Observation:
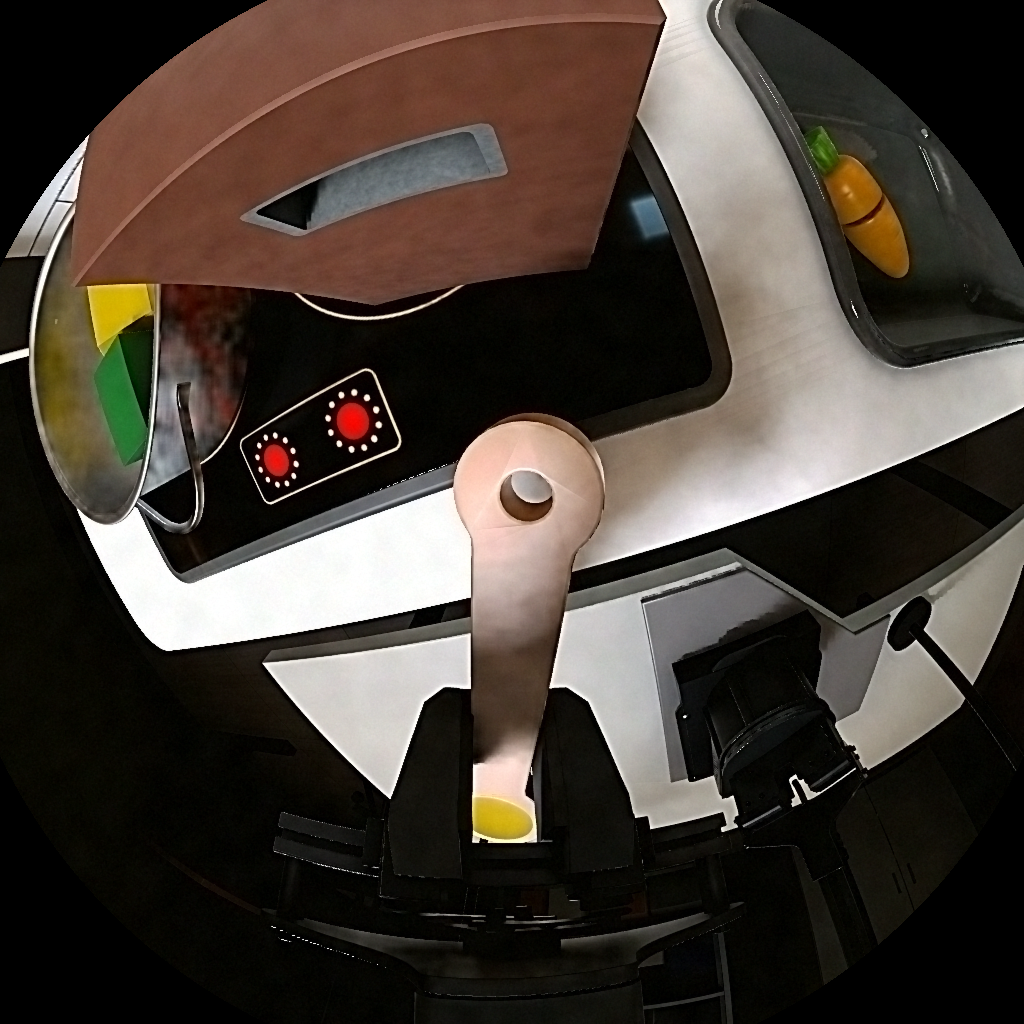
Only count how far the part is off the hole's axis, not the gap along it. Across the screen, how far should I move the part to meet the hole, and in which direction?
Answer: 17 mm to the left
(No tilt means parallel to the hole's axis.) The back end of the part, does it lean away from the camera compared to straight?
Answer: Yes
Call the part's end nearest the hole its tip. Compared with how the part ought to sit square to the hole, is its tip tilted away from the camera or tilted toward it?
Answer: Toward it
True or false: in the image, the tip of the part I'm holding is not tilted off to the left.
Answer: True
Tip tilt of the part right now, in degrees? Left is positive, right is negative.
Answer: -11°
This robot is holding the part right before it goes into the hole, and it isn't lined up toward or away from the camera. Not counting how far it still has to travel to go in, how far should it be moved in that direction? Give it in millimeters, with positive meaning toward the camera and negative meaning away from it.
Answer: +12 mm
